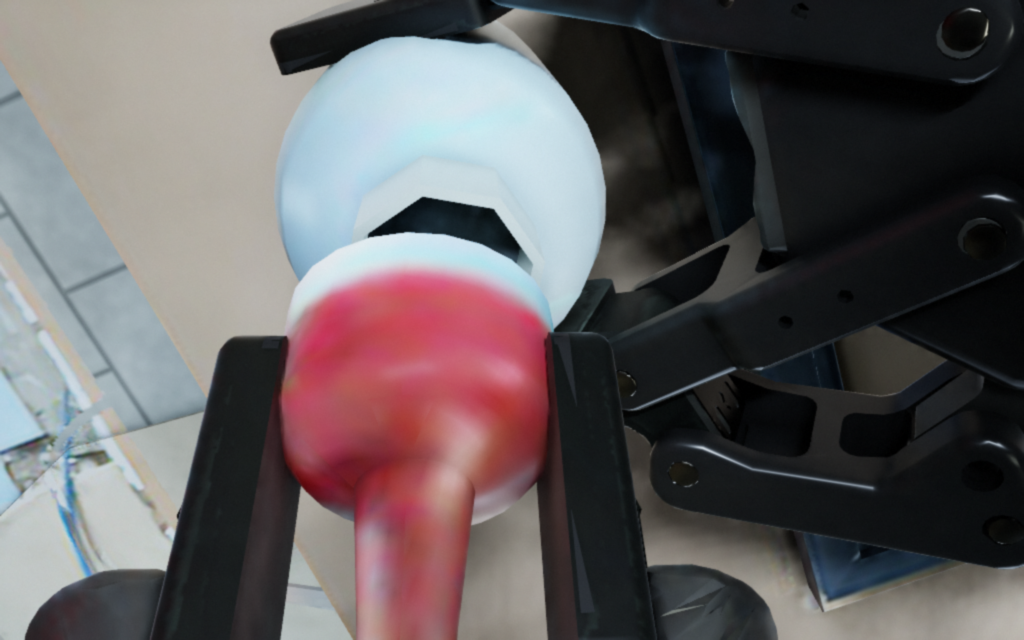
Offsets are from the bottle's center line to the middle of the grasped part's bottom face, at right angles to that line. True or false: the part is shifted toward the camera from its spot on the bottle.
False

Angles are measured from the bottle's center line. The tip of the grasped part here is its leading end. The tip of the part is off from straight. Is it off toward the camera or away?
toward

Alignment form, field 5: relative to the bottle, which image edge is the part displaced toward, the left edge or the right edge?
Left edge

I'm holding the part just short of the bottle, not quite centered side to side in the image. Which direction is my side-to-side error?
Leftward.

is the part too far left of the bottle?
yes
